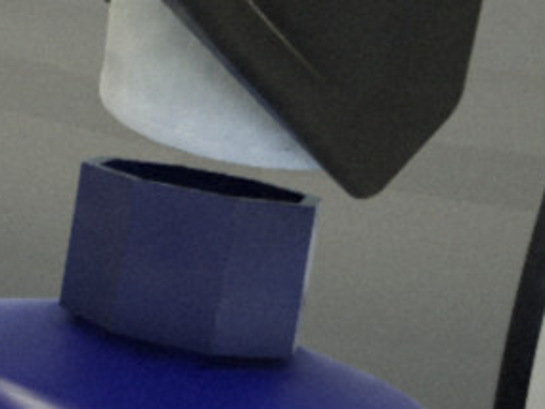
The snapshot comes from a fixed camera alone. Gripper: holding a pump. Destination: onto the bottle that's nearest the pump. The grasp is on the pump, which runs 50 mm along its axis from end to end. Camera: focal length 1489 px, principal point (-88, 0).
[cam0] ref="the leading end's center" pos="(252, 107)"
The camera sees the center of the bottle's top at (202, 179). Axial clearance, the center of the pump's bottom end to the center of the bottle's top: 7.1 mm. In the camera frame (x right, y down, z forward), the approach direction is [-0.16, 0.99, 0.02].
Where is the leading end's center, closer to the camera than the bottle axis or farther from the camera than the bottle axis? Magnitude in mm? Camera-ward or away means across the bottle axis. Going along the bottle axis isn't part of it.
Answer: farther, 1.8 mm

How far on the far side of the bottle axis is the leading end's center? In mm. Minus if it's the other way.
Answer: 1.8

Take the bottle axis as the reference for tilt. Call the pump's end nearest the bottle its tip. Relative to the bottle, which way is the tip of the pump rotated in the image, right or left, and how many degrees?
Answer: Right, 2 degrees

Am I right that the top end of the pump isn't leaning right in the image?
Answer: Yes

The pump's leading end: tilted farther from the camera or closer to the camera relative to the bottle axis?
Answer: farther

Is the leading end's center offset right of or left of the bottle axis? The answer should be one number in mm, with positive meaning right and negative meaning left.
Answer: 3.3

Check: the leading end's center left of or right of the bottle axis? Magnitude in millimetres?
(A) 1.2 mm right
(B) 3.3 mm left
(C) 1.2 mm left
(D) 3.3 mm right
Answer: D

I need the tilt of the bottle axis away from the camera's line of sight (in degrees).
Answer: 84°

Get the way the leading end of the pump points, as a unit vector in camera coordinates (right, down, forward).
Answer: [-0.05, 0.95, 0.31]
